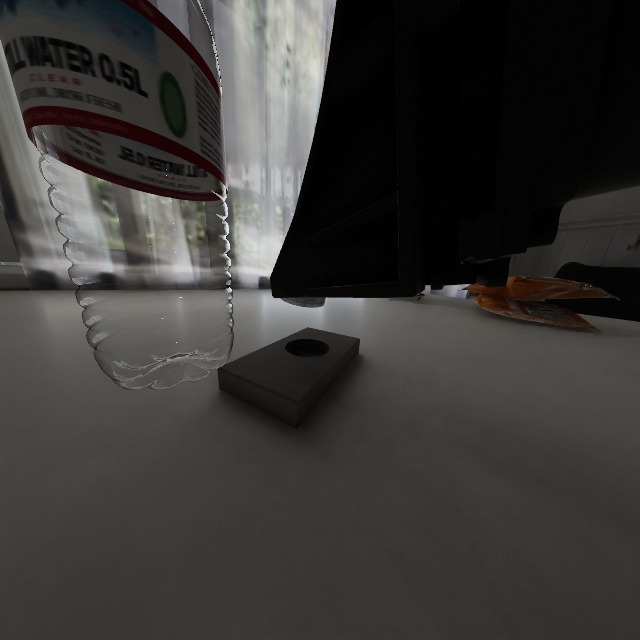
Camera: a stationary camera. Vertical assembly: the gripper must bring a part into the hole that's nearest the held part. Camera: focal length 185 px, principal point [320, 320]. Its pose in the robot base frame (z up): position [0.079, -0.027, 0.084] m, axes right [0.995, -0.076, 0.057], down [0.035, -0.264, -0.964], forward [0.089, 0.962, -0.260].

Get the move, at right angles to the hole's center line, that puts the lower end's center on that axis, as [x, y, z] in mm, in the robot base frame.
[4.6, -0.5, 0.0]

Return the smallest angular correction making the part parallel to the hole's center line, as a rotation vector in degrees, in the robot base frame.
[-8, -8, 0]

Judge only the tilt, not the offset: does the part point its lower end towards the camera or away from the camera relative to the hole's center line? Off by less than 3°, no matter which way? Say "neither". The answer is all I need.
away

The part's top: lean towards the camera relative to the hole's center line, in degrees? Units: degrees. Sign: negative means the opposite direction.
8

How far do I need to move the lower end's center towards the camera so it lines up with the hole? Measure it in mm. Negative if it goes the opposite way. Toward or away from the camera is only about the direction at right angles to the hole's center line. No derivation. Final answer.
0.5

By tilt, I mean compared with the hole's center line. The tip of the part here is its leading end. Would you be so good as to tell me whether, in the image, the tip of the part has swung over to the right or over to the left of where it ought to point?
It has swung 8° over to the left.

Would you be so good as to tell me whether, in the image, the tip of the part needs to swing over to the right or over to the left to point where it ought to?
It needs to swing 8° over to the right.

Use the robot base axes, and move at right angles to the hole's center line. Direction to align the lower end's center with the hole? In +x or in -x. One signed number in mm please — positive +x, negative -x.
4.6

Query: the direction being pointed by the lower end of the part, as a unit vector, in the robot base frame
[-0.13, 0.13, -0.98]
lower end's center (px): [302, 299]
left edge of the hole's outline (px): [285, 346]
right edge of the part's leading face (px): [324, 303]
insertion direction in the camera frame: [-0.06, 0.96, 0.26]
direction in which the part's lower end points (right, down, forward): [-0.20, 0.91, 0.37]
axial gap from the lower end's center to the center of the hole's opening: 31.7 mm
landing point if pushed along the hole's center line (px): [300, 346]
